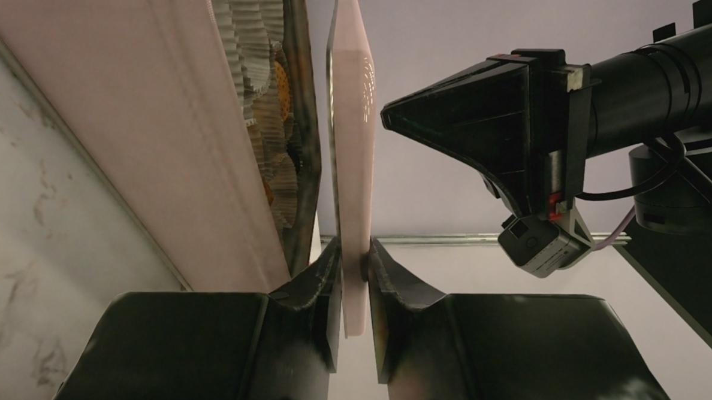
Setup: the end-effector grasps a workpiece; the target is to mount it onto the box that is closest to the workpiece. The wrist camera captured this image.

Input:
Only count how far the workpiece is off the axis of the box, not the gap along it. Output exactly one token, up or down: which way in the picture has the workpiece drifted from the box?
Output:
down
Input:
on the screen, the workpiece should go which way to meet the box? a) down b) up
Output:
b
